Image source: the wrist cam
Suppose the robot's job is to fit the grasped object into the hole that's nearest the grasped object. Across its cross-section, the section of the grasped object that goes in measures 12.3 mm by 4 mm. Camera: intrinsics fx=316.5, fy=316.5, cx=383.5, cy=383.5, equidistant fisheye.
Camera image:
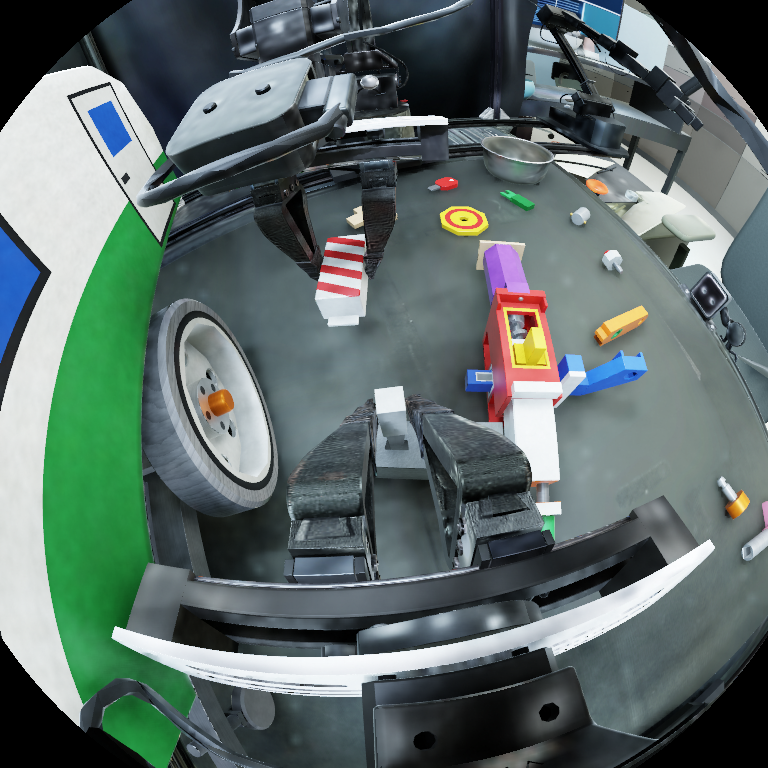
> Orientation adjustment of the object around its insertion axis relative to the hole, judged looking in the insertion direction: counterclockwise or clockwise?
clockwise
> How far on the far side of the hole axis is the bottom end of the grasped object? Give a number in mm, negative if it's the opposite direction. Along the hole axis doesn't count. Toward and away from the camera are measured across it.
2
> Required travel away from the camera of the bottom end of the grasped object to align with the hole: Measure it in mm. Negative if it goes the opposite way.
-2
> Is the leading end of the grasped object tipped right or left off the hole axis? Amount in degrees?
left, 1 degree
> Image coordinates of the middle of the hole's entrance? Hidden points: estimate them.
x=396, y=444
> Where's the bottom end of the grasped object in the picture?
x=396, y=442
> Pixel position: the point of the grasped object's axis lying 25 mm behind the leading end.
x=394, y=429
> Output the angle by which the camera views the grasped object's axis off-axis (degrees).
17 degrees
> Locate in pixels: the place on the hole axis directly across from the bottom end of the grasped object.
x=396, y=444
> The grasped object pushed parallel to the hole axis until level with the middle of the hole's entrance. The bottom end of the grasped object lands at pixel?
x=396, y=442
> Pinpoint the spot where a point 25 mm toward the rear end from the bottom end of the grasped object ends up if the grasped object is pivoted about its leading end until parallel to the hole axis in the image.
x=393, y=429
